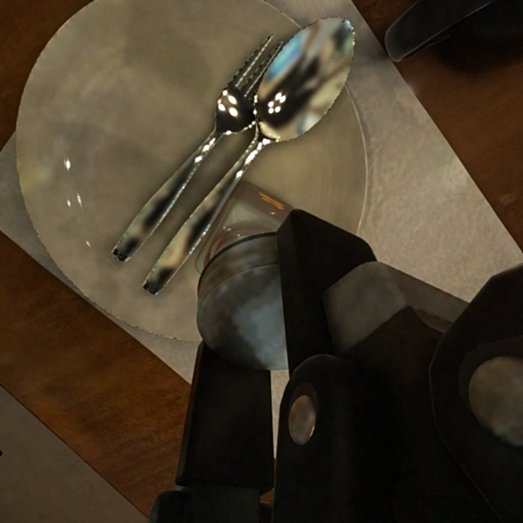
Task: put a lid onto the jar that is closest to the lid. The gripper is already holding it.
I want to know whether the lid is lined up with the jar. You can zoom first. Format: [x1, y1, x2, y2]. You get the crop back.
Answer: [180, 80, 460, 360]
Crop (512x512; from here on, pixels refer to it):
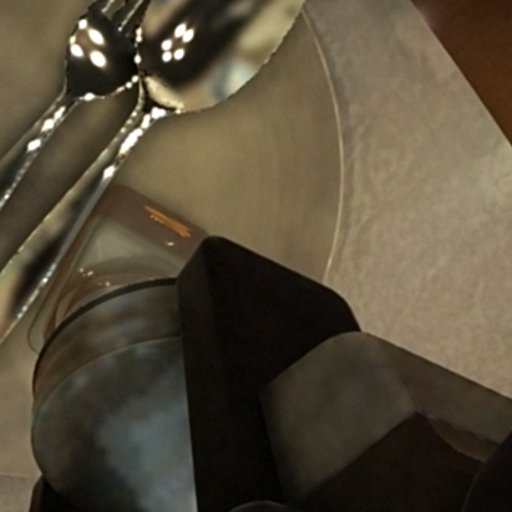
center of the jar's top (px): (127, 355)
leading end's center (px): (176, 392)
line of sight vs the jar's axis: 23 degrees
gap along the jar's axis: 36 mm
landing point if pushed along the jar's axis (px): (171, 317)
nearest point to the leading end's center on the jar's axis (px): (114, 441)
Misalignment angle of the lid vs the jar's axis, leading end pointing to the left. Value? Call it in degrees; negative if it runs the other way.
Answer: 4
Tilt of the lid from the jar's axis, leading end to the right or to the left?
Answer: left
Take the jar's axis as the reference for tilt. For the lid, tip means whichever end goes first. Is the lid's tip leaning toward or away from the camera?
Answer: It's leaning toward the camera.
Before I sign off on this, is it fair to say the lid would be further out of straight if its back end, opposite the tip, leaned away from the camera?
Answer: Yes
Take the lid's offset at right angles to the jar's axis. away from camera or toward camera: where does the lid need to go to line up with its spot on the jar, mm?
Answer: away from camera, 9 mm
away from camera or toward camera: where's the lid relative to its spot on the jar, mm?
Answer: toward camera, 9 mm
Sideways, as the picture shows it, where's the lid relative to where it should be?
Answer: Too far right
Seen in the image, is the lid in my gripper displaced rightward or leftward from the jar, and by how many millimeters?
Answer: Rightward, 9 mm
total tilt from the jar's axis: 19 degrees
